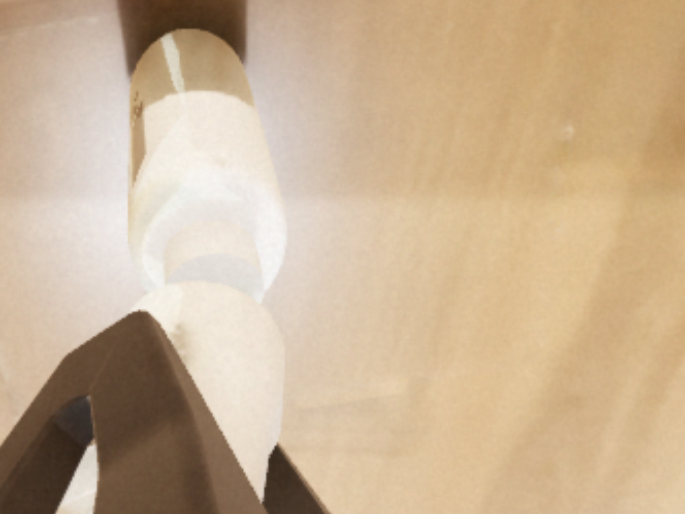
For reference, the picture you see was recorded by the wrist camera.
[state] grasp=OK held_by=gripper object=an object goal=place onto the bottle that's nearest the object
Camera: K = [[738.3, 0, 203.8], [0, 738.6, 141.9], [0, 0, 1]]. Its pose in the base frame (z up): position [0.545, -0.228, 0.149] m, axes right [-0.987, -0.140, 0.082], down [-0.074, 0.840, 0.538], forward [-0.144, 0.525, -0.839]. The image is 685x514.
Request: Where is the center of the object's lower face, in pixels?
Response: (202, 343)
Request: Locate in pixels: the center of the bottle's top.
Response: (214, 292)
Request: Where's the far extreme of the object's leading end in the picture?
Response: (209, 402)
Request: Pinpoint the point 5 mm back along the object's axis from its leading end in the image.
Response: (199, 369)
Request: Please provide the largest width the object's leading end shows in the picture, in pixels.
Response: 164 px
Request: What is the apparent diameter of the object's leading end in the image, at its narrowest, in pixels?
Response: 120 px
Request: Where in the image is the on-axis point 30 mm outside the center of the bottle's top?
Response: (238, 467)
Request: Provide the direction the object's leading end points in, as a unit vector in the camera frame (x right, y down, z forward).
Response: [0.10, -0.48, 0.87]
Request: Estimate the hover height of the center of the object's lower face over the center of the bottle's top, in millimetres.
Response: 9 mm
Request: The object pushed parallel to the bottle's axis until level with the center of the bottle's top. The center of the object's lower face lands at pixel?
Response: (198, 301)
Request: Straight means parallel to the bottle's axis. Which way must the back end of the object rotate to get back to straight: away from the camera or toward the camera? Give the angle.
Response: Away from the camera, 5°
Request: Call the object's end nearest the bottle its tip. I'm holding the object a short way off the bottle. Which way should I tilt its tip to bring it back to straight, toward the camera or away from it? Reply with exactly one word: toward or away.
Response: toward
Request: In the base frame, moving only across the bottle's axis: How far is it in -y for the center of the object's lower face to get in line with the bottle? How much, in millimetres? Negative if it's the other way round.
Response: 2
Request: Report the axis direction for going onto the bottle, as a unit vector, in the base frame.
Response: [0.00, 0.00, -1.00]
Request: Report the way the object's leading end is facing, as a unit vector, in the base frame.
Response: [-0.18, 0.04, -0.98]
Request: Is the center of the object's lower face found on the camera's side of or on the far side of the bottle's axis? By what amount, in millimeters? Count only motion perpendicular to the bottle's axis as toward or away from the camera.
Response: far side, 2 mm
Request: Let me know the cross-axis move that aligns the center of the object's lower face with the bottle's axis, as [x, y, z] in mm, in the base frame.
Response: [-2.3, -2.1, 0.0]
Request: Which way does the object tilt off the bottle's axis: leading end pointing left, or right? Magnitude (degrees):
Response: right, 10°
